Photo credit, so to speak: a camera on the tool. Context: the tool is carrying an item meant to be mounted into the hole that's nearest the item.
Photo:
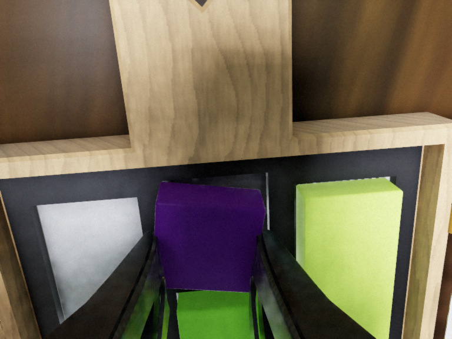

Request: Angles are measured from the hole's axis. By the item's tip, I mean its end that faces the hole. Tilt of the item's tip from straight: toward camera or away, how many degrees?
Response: Toward, 6°
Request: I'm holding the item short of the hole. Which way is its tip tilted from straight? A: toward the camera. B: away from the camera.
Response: A
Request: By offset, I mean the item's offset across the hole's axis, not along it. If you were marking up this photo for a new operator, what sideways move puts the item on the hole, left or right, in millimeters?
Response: Right, 3.6 mm
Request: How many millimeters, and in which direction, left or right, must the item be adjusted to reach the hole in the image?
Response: 3.6 mm, right
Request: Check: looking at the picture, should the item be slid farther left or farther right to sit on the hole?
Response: Farther right
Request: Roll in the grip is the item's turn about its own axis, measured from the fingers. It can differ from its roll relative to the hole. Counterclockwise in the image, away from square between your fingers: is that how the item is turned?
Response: No
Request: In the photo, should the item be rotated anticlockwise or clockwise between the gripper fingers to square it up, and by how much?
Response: It should be rotated 6° anticlockwise between the fingers.
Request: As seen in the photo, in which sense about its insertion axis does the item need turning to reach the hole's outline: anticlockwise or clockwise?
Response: anticlockwise
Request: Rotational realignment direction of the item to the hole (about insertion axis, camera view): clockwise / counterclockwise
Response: counterclockwise
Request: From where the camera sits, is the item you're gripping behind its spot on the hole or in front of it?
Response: In front
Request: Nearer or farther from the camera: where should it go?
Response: farther
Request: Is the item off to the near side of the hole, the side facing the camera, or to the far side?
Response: near
